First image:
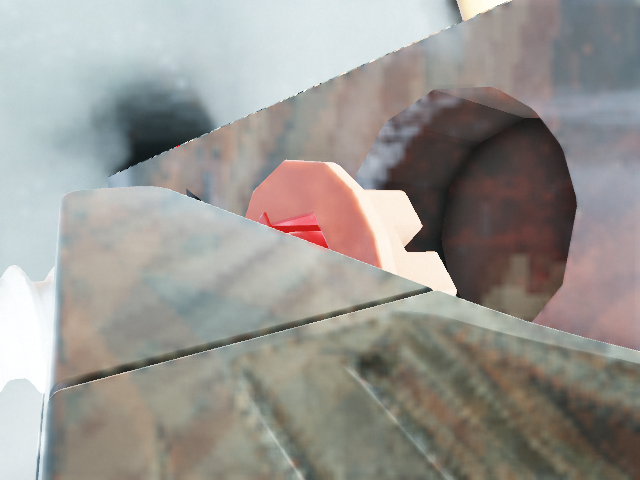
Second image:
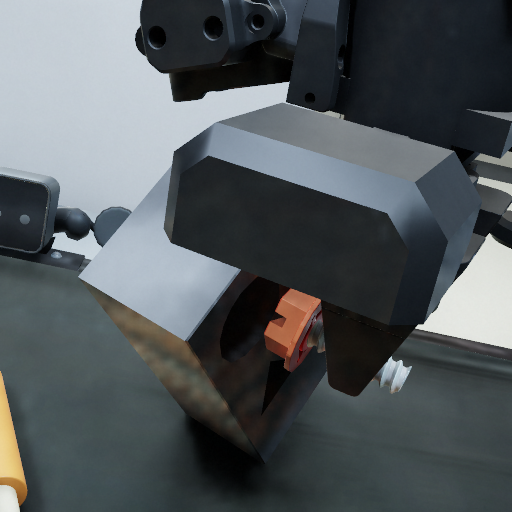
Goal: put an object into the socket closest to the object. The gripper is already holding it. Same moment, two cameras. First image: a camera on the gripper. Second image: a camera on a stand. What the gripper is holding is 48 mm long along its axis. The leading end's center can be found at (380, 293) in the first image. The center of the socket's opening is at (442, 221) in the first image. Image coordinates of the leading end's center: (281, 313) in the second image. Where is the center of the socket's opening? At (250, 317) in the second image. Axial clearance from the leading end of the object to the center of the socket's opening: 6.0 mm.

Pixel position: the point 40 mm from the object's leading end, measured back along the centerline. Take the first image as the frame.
(39, 328)
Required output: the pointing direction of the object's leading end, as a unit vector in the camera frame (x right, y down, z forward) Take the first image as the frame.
[0.84, -0.03, 0.55]
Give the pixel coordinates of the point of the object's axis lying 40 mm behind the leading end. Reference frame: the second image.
(382, 369)
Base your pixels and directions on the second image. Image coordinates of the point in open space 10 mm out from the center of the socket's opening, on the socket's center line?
(274, 330)
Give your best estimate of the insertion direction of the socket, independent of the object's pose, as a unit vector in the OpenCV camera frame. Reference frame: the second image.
[-0.80, -0.41, 0.43]
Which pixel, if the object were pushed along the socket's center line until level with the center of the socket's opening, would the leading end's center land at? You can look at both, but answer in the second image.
(268, 305)
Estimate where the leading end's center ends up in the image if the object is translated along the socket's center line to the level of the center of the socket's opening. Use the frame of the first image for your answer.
(411, 292)
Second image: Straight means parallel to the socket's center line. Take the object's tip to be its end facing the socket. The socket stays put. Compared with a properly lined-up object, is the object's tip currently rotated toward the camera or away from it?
The tip is rotated 9° toward the camera.
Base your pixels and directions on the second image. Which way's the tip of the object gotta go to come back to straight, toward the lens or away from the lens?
Away
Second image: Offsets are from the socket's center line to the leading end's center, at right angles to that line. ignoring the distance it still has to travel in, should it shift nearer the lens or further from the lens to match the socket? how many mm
nearer the lens, 8.4 mm
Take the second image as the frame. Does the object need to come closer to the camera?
Yes.
